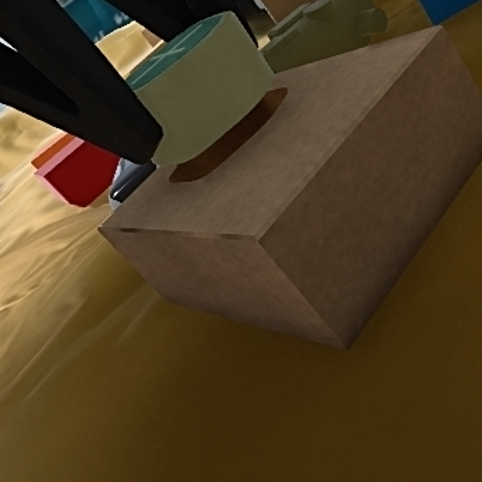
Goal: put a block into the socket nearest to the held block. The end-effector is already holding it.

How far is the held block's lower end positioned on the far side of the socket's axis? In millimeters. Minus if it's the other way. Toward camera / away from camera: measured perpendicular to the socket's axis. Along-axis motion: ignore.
-0.9

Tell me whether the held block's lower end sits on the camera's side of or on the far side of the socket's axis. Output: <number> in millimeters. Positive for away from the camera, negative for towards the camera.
-0.9

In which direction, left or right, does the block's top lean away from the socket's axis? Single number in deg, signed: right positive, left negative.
2

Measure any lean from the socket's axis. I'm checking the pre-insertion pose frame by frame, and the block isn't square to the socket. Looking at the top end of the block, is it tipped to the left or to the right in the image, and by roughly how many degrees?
To the right, about 2°
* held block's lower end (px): (215, 117)
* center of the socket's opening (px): (229, 133)
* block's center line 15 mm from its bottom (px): (171, 58)
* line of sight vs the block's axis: 74 degrees
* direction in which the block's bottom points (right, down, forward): [0.51, 0.73, 0.45]
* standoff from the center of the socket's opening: 4.8 mm
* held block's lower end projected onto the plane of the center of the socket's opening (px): (229, 135)
